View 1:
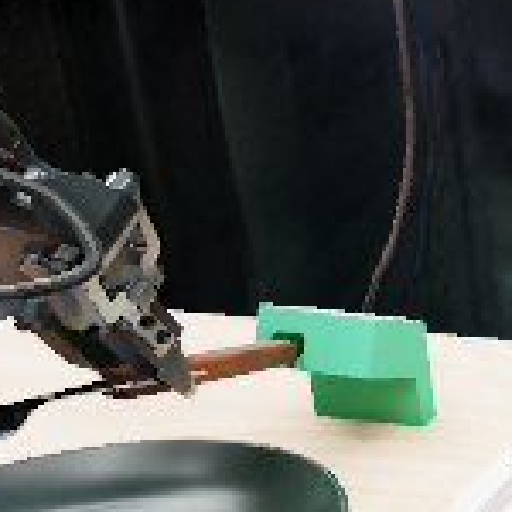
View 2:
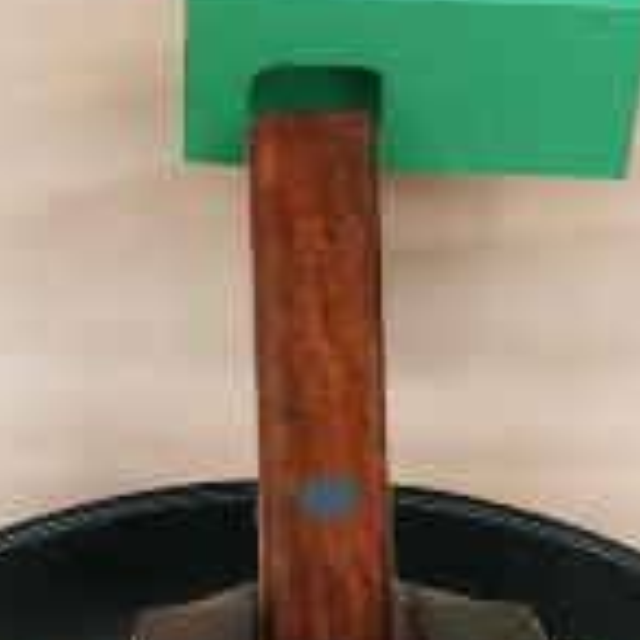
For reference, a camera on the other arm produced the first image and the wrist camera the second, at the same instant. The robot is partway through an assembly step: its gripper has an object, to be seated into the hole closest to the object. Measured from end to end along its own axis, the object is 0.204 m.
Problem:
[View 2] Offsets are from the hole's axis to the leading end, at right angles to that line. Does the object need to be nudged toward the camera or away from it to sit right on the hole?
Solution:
Toward it
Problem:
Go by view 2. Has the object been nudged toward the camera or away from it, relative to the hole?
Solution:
Away from it
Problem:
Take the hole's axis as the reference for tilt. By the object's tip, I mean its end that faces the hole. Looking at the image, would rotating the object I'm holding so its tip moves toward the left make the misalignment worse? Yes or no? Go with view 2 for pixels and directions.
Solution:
Yes
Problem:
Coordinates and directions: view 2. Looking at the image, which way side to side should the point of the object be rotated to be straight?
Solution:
Right
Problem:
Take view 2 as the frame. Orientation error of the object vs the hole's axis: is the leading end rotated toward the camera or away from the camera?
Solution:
toward
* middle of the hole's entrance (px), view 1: x=287, y=344
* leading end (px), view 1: x=281, y=351
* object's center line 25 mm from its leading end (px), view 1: x=245, y=358
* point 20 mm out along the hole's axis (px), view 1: x=257, y=343
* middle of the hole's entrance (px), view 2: x=315, y=101
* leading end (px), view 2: x=312, y=134
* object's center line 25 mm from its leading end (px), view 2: x=316, y=279
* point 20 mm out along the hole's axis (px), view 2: x=314, y=197
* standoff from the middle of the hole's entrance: 2.7 mm
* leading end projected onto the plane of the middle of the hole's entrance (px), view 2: x=312, y=121
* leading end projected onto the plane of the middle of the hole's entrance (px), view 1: x=285, y=351
